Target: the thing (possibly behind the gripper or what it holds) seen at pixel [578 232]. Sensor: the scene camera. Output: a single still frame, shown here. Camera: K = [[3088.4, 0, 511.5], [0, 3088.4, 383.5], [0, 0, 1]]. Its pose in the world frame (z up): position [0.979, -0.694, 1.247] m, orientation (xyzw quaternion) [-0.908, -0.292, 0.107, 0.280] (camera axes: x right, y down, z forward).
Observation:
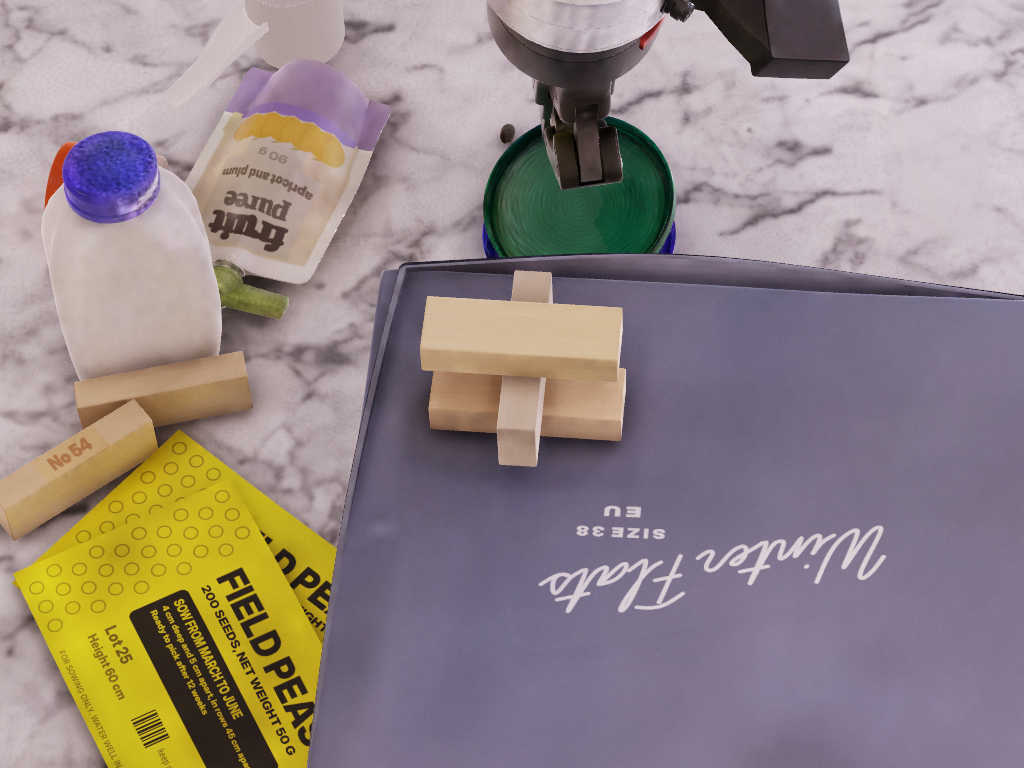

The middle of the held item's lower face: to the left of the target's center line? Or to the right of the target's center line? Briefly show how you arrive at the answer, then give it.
Bottom at x=581, y=206, target at x=578, y=232
Gap along the axis ≈ 19.1 mm
Pushed straight on, it lands at x=581, y=232
Its miss has a component of 2.9 px right
Scale that way ≈ 2.18 px/mm
Offset = 2.9 / 2.18 = 1.3 mm
=> right

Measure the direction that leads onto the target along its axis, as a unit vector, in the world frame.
[0.00, 0.00, -1.00]

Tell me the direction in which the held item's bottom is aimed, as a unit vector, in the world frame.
[0.04, 0.33, -0.94]

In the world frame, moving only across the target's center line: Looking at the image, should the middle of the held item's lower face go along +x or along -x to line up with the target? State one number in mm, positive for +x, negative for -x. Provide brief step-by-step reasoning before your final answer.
Move right ≈ -1.3 mm, along [0.80, 0.59, 0.00]
Move to the far side ≈ -0.1 mm, along [-0.59, 0.80, 0.00]
x: -1.3 × 0.8 + -0.1 × -0.59 = -1.0 mm
=> -1.0

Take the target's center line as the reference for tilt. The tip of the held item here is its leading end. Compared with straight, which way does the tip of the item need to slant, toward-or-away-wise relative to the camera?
Toward the camera

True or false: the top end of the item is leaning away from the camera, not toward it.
False

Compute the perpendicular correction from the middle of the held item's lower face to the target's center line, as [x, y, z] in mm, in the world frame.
[-1.0, -0.9, 0.0]

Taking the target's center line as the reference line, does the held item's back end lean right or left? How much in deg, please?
left, 13°
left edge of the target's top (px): x=481, y=234
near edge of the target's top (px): x=580, y=311
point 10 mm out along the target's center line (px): x=578, y=219
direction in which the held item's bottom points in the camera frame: [0.25, 0.33, 0.91]
